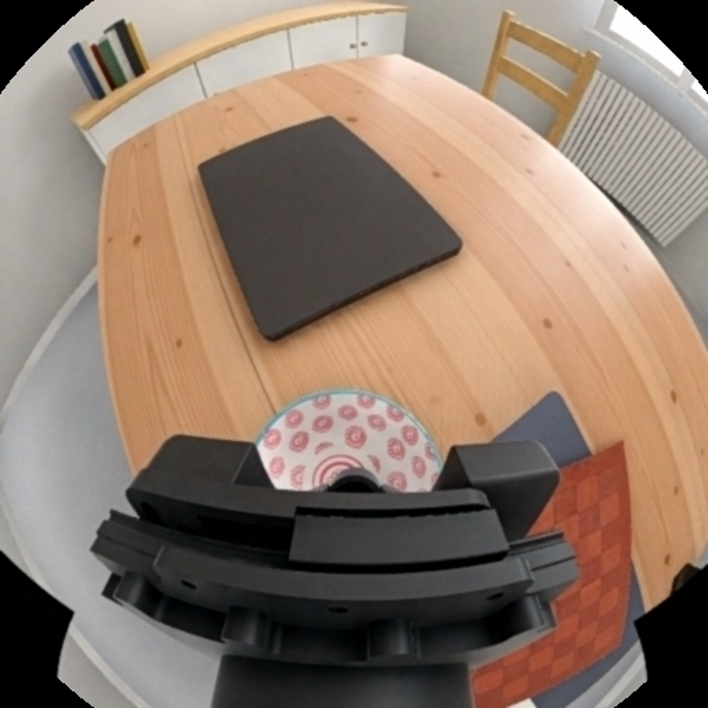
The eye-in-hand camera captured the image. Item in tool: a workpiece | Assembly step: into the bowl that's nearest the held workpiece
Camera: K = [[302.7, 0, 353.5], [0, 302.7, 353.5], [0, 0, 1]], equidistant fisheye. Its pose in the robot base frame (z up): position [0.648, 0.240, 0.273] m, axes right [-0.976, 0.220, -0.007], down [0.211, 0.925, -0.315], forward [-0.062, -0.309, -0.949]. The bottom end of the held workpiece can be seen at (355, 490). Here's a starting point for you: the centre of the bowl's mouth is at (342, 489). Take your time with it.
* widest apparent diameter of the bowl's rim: 191 px
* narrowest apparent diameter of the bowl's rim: 182 px
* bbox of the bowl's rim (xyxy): [249, 394, 439, 577]
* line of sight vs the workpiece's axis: 14°
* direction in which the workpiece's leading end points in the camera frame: [0.02, 0.20, 0.98]
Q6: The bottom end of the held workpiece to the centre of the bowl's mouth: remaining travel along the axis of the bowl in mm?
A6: Unclear when looking along the axis: roughly 0 to 9 mm. A look from the side would help.
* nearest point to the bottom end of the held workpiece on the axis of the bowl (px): (342, 490)
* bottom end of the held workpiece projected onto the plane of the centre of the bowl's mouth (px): (355, 490)
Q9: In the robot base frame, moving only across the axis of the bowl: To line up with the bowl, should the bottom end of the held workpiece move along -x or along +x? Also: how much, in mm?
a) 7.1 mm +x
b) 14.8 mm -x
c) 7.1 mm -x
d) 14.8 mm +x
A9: a
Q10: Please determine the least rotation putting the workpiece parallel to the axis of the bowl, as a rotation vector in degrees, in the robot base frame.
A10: [7, -2, 0]
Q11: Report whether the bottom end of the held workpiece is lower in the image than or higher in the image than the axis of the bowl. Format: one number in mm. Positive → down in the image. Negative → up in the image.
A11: +0.4
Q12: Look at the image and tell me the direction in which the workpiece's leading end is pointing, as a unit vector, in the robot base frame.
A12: [-0.04, -0.11, -0.99]
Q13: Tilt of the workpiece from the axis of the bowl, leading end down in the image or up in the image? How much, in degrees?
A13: Hard to tell from this view: somewhere between 17° up and 31° down. A closer look or another angle would help.
